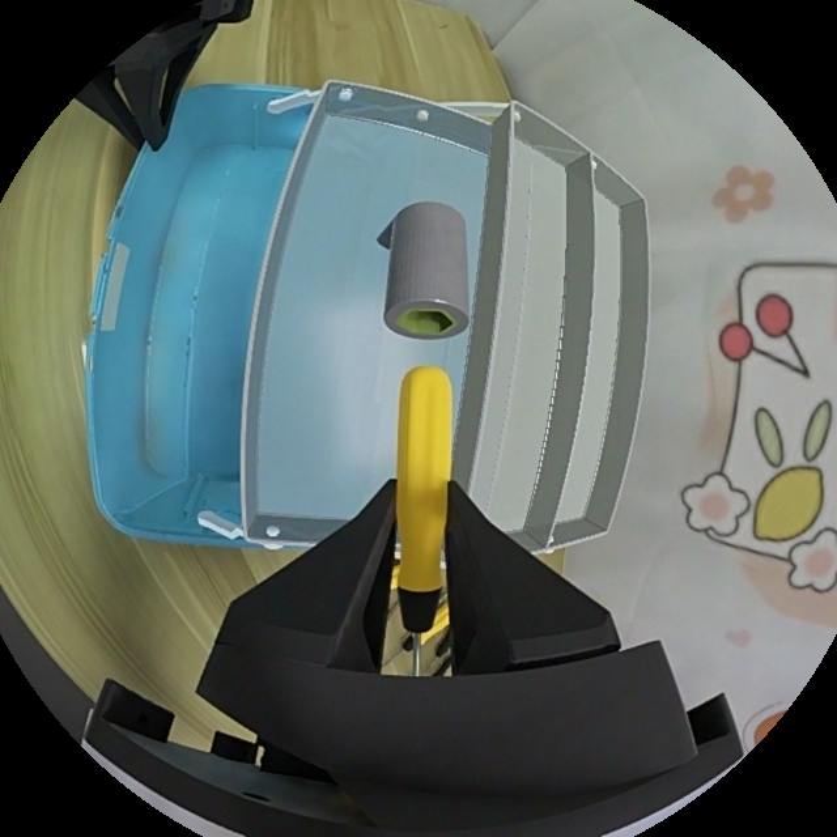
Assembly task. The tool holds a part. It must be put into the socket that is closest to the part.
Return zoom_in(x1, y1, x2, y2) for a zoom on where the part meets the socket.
zoom_in(270, 270, 610, 610)
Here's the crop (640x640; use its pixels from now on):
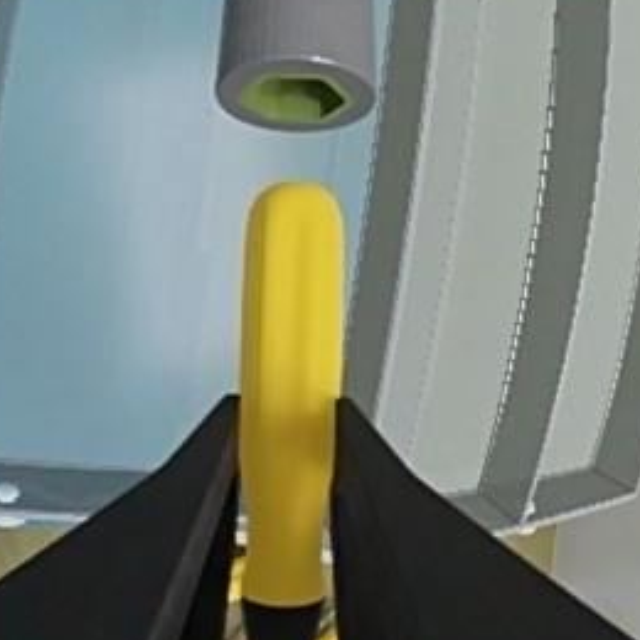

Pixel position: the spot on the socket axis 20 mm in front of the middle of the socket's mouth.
(292, 195)

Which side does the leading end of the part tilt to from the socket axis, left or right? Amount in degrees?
0 degrees

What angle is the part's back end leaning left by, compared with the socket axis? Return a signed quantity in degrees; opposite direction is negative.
0

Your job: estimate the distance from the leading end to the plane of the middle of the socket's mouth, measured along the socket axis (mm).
17.7 mm

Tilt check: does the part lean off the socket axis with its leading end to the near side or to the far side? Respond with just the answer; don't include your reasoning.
Near side

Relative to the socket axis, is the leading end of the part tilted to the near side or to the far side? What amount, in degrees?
Near side, 2 degrees

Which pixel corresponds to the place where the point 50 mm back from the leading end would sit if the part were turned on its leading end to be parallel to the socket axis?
(285, 454)

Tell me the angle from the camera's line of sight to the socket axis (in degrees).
63 degrees

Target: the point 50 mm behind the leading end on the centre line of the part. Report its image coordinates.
(287, 453)

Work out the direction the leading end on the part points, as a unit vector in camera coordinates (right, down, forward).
[0.03, -0.99, 0.15]

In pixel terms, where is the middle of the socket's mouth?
(295, 100)

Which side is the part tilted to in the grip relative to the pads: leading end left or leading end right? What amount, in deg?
0 degrees

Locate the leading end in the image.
(295, 186)

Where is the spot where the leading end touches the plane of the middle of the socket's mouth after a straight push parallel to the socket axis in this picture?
(298, 103)

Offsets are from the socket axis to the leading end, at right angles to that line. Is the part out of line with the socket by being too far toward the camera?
No

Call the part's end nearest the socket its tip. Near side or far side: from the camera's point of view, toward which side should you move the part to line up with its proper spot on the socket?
Near side

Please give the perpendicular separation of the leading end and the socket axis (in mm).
1.7 mm
